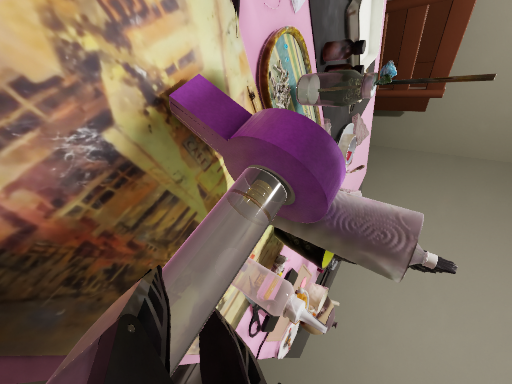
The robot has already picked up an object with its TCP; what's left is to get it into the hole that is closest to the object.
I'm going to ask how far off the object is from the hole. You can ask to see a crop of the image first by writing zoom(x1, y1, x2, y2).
zoom(100, 70, 360, 330)
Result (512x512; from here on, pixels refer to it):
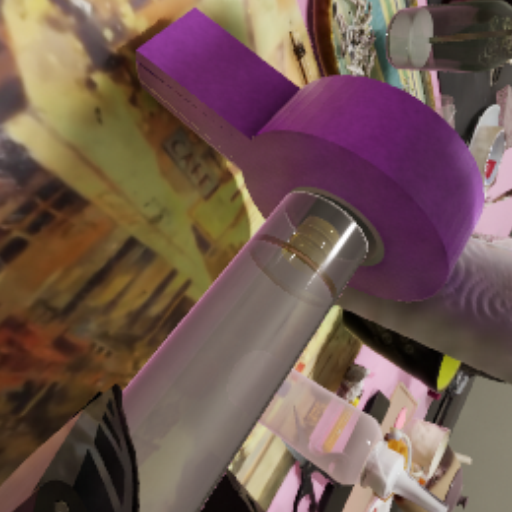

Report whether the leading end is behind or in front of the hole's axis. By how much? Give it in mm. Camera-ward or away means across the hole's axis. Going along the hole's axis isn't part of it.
In front, 5.0 mm

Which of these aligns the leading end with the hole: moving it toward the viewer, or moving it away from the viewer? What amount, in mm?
Away, 5.0 mm

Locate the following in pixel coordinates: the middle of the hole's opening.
(333, 228)

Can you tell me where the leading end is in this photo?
(323, 228)

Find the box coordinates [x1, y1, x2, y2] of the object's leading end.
[283, 191, 368, 261]

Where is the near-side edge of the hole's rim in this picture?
(349, 208)

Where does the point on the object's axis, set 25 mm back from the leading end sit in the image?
(290, 273)

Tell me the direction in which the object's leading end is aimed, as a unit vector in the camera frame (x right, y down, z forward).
[0.54, -0.72, 0.42]

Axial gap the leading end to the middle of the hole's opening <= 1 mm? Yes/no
No

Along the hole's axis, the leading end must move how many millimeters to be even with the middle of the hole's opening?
5.1 mm

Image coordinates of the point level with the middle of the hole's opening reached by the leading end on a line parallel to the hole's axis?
(330, 219)
